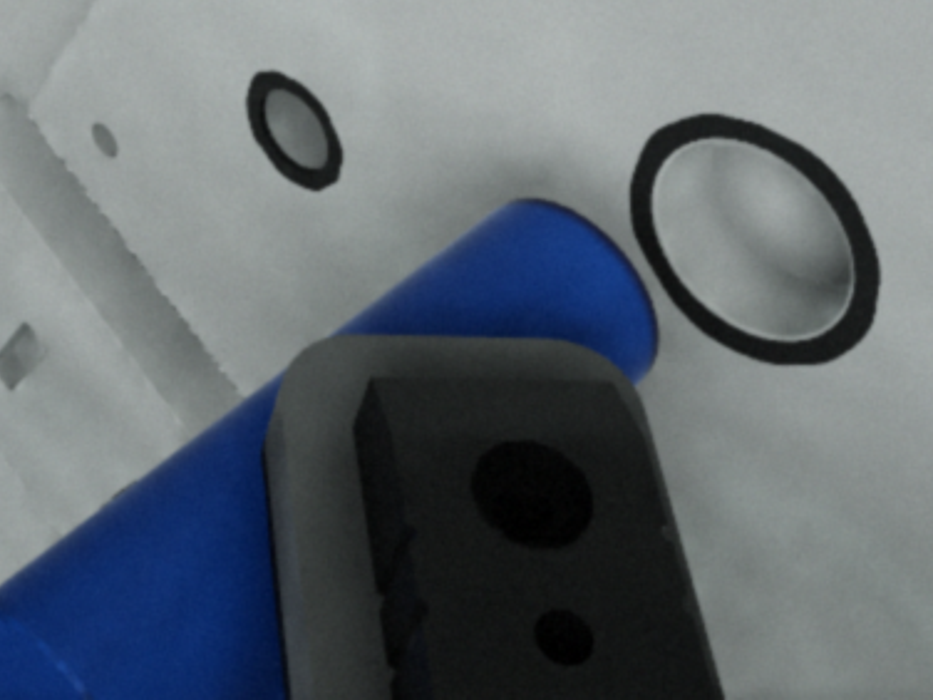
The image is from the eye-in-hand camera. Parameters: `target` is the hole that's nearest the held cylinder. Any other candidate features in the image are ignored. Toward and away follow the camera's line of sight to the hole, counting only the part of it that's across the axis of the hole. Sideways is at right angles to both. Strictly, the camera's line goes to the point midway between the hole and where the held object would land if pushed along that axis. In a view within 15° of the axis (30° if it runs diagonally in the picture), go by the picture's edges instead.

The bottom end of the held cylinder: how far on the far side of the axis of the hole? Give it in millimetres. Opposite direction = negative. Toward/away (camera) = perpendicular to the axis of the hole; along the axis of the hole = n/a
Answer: 1.6
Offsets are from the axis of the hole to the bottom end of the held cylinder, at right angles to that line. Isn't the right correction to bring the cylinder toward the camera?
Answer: Yes
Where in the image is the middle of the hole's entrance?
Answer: [749, 241]
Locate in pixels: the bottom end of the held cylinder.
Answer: [569, 292]
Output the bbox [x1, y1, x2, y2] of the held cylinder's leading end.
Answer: [482, 194, 662, 388]
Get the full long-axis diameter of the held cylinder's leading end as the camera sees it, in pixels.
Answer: 225 px
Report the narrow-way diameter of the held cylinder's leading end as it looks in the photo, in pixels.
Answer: 139 px
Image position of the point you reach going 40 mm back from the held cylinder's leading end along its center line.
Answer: [163, 631]
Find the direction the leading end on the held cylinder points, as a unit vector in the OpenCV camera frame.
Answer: [0.68, -0.44, 0.59]
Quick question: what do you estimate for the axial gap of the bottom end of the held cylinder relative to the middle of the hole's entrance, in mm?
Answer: 15.0 mm
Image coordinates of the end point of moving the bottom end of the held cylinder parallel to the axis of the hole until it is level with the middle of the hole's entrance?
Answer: [685, 194]
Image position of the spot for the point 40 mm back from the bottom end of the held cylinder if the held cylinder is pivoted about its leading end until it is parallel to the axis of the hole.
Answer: [165, 633]
